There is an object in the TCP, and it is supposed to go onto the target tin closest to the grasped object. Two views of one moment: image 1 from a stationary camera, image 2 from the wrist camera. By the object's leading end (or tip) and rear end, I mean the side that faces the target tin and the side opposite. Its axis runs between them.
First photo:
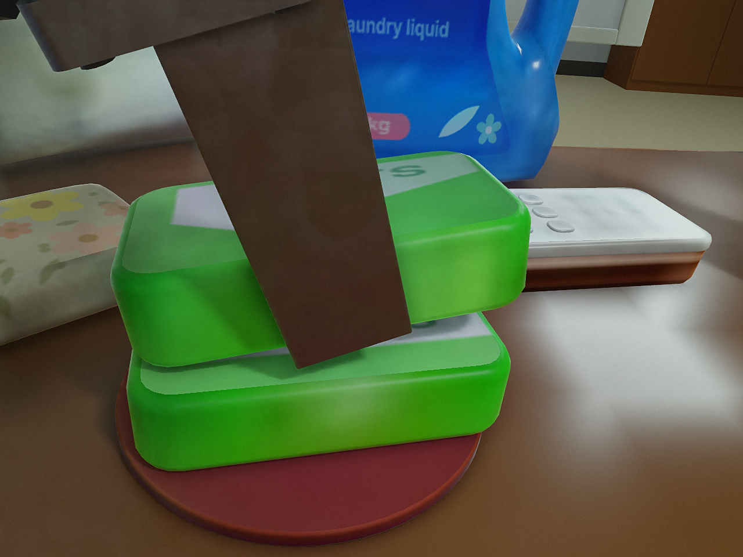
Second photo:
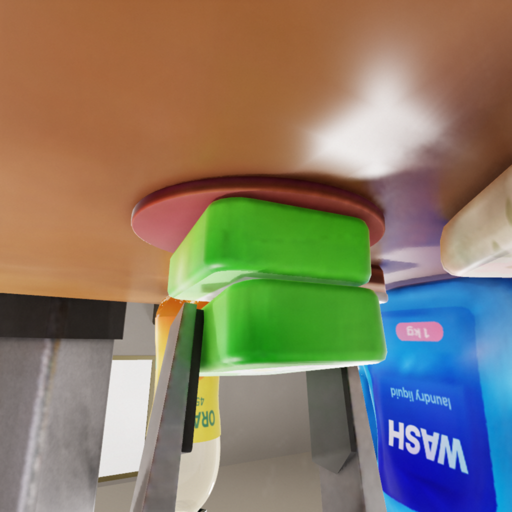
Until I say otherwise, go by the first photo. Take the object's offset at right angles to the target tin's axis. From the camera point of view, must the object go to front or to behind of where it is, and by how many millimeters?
To front, 5 mm
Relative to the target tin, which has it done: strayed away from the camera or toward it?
away
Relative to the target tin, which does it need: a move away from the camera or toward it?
toward
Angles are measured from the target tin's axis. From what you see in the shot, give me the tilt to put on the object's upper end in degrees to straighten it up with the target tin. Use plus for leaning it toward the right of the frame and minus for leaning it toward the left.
8°
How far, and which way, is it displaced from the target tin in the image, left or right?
1 mm right
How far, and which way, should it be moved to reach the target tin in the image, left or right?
1 mm left
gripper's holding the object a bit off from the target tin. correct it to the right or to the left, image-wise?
to the left
